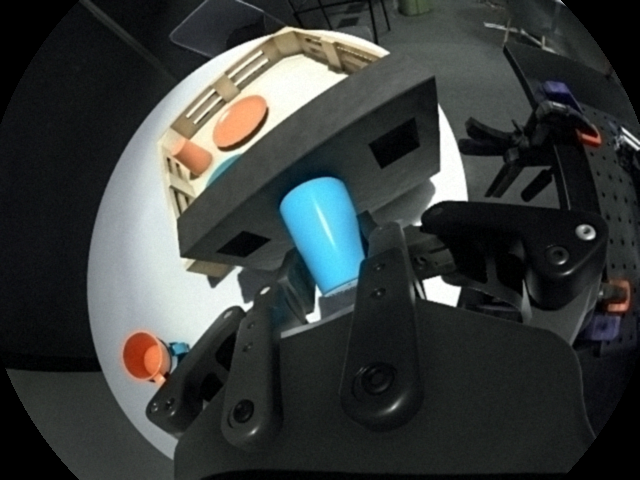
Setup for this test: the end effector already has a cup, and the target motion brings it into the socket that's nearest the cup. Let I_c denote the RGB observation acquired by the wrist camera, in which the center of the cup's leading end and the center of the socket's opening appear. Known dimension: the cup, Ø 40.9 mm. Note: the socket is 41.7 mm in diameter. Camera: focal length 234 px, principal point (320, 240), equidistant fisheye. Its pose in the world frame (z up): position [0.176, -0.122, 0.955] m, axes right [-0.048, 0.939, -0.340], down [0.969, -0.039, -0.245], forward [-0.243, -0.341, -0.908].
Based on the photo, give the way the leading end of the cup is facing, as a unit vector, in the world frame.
[-0.90, -0.43, 0.02]
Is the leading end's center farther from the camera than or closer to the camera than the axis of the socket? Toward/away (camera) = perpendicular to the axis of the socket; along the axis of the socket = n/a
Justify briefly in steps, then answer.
Leading end at (313, 200), socket at (311, 198)
Gap along the axis ≈ 2.9 mm
Pushed straight in, it lands at (311, 196)
Its miss has a component of 2.1 px closer to the camera
Scale that way ≈ 0.89 px/mm
Offset = 2.1 / 0.89 = 2.4 mm
Answer: Closer
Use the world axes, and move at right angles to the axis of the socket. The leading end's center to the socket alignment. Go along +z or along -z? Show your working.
Move right ≈ -0.3 mm, along [-0.43, 0.89, -0.17]
Move farther from the camera ≈ 2.4 mm, along [0.07, -0.15, -0.99]
z: -0.3 × -0.17 + 2.4 × -0.99 = -2.3 mm
Answer: -z
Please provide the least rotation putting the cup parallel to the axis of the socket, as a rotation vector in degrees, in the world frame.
[0, -1, 1]
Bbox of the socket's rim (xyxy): [278, 174, 343, 218]
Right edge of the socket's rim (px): (343, 184)
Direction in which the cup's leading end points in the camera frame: [-0.36, -0.86, 0.35]
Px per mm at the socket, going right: 1.7
